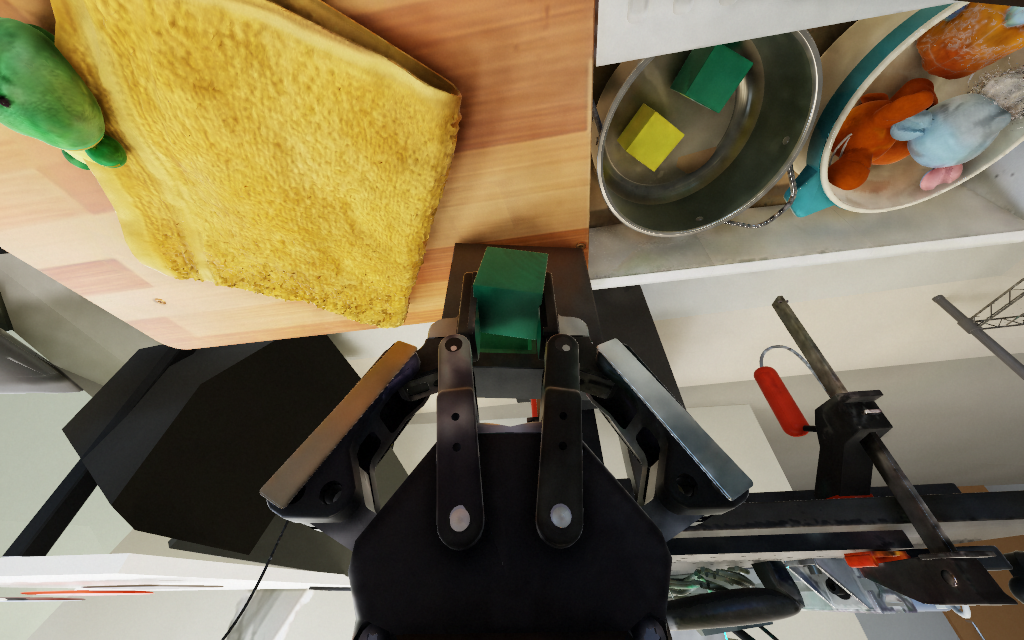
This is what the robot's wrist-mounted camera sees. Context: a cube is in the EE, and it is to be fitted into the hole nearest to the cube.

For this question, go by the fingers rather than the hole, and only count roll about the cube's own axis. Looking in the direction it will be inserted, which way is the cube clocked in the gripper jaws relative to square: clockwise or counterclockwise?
Clockwise
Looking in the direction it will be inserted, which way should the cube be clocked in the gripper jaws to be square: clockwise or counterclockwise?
Counterclockwise
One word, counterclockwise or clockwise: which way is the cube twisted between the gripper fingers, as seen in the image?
clockwise
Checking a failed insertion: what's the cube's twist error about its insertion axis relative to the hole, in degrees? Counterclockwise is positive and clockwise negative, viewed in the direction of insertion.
-9°
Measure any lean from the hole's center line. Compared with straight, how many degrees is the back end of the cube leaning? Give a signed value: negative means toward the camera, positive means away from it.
+4°
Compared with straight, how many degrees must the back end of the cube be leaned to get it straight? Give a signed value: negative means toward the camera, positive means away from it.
-4°
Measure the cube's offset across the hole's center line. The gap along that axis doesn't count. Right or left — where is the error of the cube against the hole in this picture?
Right
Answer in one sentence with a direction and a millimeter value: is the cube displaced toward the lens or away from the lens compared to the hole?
It is displaced 5.7 mm toward the lens.
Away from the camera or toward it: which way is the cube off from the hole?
toward
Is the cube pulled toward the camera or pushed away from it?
pulled
